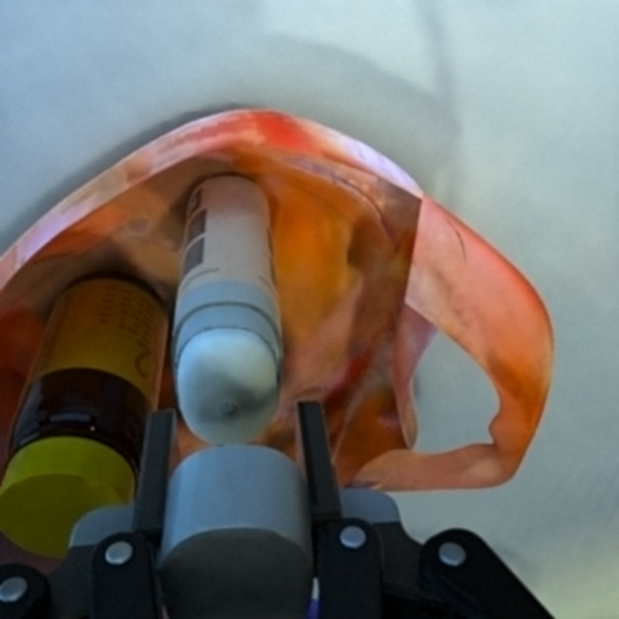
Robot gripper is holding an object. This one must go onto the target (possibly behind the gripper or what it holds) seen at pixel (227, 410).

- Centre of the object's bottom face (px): (238, 511)
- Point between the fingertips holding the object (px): (237, 432)
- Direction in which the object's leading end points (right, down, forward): [-0.07, -0.58, 0.81]
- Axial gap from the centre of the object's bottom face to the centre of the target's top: 3.2 cm
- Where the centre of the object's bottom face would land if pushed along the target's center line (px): (238, 415)
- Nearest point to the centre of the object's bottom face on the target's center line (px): (226, 506)
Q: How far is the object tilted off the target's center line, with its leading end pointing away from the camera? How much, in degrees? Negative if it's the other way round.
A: -1
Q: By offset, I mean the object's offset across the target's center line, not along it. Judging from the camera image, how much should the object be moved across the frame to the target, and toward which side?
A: 3 mm toward the left
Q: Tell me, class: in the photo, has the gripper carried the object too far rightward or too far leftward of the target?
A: It has carried it too far rightward.
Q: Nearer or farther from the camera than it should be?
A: farther
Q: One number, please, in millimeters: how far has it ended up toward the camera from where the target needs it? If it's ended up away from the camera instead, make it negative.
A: -2 mm
